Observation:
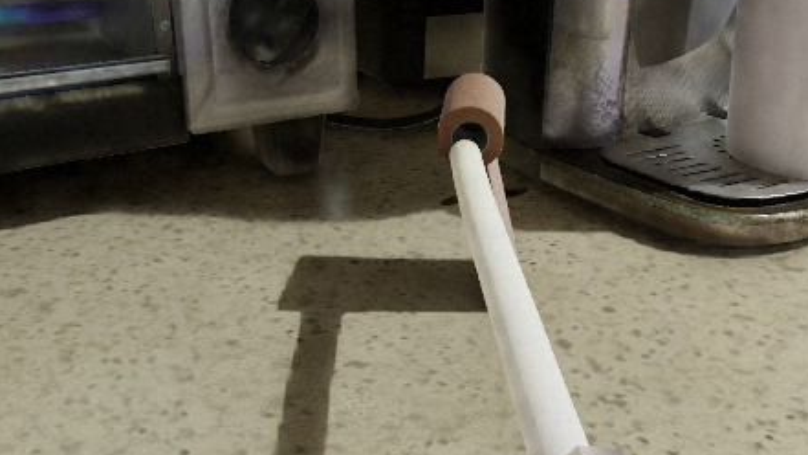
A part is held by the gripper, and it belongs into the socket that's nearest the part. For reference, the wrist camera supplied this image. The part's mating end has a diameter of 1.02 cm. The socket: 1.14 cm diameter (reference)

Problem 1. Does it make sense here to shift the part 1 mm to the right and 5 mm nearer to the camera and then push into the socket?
No. Tilt the part's tail end 6 degrees to the left and 2 degrees further from the camera, pivoting on its leading end. Then make that move, and slide it straight in.
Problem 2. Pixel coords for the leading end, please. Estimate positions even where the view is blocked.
(464, 153)
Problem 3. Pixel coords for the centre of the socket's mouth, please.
(469, 138)
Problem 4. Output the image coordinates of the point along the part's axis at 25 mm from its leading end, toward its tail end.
(469, 179)
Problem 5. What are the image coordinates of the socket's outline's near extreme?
(472, 121)
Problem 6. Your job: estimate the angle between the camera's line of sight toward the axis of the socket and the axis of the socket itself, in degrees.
19
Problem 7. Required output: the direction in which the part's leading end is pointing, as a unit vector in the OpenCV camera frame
[-0.03, -0.38, 0.92]
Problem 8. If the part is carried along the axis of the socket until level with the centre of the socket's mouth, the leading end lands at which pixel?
(464, 152)
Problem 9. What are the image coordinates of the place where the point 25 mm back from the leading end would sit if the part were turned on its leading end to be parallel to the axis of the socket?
(460, 181)
